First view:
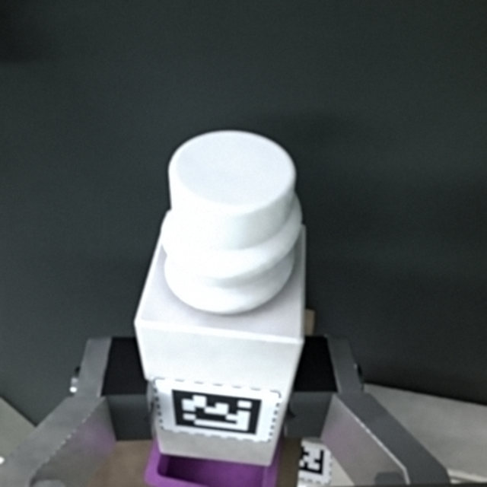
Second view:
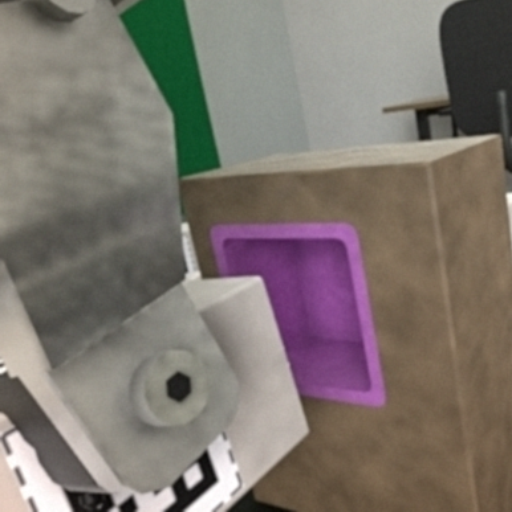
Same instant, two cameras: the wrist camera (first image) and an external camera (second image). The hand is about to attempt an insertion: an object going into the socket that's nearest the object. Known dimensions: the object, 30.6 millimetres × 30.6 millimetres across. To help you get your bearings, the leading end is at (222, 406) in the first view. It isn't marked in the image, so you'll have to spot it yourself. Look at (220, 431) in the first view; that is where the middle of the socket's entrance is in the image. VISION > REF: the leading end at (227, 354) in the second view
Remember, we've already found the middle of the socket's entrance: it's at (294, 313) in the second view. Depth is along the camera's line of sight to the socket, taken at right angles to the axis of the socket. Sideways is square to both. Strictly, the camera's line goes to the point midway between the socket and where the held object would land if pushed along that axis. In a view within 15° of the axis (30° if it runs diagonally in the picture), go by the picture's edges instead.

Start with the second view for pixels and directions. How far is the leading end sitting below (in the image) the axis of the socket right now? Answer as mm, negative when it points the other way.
0.2
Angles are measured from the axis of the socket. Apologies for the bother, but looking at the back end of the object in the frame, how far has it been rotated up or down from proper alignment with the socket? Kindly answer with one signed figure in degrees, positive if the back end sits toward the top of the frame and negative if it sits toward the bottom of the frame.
-2°
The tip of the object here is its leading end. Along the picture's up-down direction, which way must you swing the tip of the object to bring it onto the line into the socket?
Downward
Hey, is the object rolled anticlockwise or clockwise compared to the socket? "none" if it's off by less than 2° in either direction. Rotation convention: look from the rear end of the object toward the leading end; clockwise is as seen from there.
Anticlockwise
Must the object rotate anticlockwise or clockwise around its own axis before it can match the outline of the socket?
Clockwise
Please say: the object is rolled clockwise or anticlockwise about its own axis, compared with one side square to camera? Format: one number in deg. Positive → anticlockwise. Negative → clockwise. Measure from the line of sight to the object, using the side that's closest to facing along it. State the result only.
-23
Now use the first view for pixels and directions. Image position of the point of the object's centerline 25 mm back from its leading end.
(224, 363)
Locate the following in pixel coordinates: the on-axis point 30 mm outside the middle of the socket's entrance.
(222, 391)
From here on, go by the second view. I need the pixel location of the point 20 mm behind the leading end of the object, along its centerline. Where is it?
(134, 414)
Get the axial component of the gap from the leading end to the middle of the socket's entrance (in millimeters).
19.2 mm
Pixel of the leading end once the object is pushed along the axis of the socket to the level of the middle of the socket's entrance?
(294, 314)
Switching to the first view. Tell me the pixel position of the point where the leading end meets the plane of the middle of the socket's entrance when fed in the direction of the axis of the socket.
(220, 431)
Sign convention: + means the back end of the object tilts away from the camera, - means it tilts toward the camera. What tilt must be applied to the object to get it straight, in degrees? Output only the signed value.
-2
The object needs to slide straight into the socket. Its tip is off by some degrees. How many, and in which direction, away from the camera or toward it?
2 degrees, toward the camera.
